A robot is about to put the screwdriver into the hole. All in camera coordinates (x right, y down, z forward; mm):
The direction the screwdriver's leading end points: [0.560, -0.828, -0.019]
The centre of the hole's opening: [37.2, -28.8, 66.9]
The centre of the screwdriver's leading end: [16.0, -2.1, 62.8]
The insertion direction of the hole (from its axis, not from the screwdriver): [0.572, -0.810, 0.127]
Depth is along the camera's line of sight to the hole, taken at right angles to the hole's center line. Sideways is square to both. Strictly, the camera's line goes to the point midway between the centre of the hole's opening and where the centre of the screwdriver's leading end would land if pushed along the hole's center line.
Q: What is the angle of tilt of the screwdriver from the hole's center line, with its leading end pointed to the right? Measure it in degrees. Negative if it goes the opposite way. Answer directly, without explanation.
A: 0.5

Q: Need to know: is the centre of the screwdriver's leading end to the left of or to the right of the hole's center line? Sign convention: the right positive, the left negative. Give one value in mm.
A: -2

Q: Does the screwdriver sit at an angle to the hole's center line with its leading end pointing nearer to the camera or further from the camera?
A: nearer
